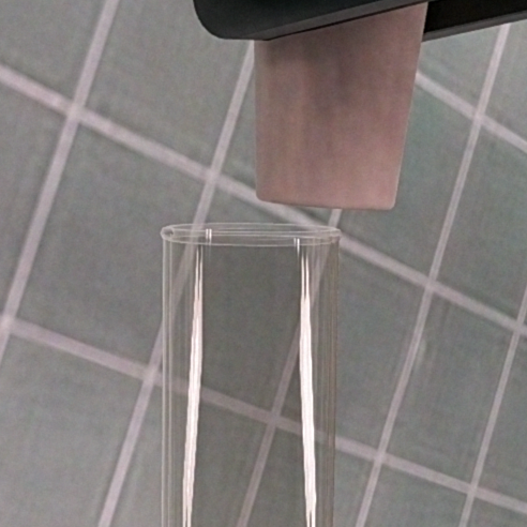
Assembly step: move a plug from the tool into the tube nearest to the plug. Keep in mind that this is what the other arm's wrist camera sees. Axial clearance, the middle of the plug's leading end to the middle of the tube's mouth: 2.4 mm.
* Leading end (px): [324, 204]
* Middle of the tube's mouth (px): [251, 228]
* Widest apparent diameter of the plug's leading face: 140 px
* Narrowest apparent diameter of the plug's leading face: 7 px
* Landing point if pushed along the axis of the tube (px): [324, 226]
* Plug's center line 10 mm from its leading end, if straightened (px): [326, 114]
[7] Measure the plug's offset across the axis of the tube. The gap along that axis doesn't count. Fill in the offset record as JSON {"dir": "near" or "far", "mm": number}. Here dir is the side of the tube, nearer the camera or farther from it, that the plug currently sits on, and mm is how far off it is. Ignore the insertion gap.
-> {"dir": "far", "mm": 5.2}
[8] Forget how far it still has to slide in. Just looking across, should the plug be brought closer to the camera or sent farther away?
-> closer
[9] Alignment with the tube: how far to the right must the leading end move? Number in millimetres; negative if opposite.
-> -8.0
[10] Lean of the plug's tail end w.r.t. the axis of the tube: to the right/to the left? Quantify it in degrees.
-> 3.2° right
